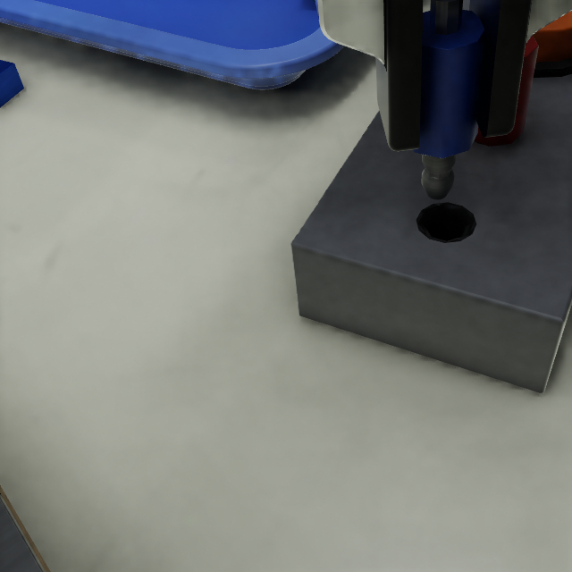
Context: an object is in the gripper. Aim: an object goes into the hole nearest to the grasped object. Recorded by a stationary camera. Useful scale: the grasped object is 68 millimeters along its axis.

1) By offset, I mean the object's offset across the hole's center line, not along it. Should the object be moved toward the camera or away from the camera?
toward the camera

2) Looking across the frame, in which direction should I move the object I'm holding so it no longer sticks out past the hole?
To the right.

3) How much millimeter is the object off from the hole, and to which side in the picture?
3 mm to the left
